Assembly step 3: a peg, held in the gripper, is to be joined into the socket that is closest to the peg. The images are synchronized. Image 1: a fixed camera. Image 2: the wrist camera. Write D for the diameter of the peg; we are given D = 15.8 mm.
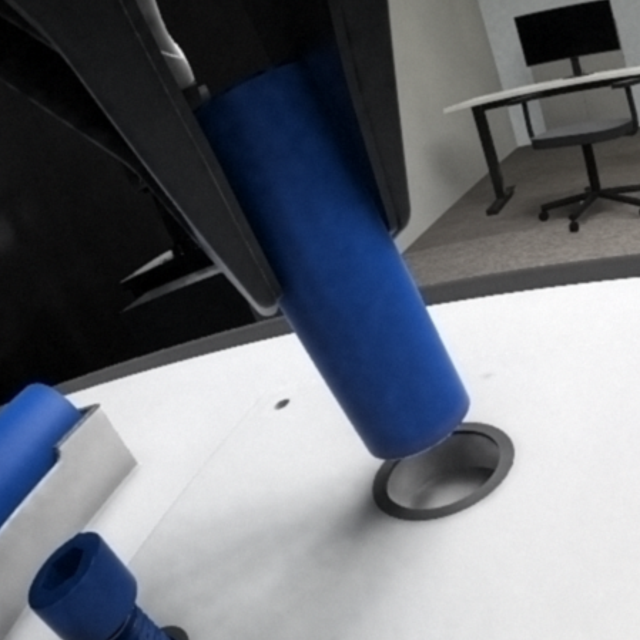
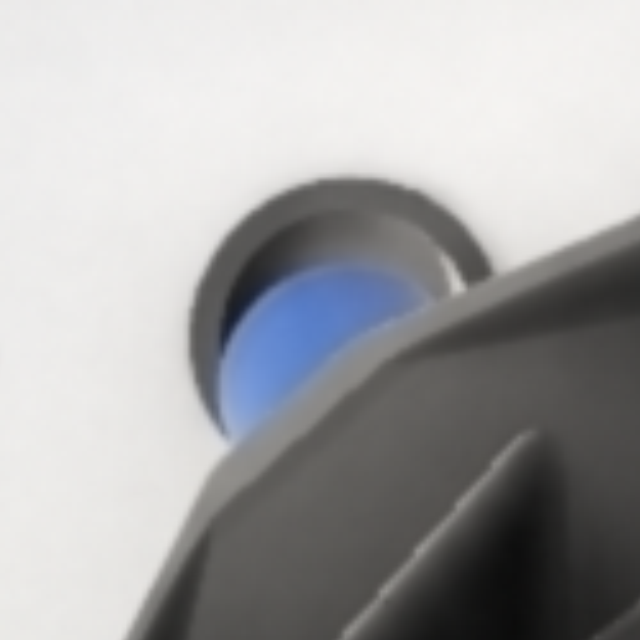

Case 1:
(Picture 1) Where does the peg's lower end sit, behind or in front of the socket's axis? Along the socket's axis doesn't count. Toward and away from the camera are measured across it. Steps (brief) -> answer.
Picture 1: leading end at x=418, y=423, socket at x=441, y=467
Picture 2: leading end at x=341, y=383, socket at x=348, y=338
Let g be the gap along the axis, d the offset away from picture 1's camera, and s the offset to the right in picture 1
s ≈ -0.6 mm
In picture 1 it looks 6.8 mm out along the axis: 0.82 g + 0.57 d = 6.8
In picture 2 it looks -2.2 mm across the axis (right is positive): -1.0 d + 0.08 s = -2.2
Solving: g = 6.8 mm, d = 2.2 mm
Answer: Behind
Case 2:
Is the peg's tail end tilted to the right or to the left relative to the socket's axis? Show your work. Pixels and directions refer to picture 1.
Leading end at x=418, y=423
30 mm back along its center line: x=313, y=230
If it were straight, that would be at x=338, y=219
The difference has a component of 27.3 px to the left
At about 8.57 px/mm, that's 27.3 / 8.57 = 3.2 mm
Its tail end leans asin(3.2 / 30) = 6° that way, so its leading end points to the right
Answer: Left
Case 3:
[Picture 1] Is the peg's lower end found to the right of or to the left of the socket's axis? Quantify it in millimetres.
Left, 0.6 mm
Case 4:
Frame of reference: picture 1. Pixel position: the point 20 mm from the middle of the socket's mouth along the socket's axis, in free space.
x=392, y=344
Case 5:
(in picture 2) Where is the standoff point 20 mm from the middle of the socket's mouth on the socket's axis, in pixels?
x=397, y=396
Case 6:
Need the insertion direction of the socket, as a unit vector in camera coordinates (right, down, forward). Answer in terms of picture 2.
[-0.13, -0.26, 0.96]
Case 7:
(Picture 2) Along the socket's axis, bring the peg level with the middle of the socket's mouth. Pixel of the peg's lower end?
x=327, y=364
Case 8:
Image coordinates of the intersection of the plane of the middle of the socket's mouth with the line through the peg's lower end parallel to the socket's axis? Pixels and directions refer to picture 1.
x=434, y=460
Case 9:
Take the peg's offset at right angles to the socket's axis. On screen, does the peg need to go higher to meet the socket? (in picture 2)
Yes
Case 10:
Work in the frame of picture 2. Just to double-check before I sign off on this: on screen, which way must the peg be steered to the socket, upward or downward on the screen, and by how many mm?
Upward, 1.7 mm
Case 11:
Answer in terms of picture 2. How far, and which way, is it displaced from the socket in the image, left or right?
1.4 mm left
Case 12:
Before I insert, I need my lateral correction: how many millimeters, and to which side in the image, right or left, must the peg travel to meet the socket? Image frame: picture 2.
1.4 mm, right
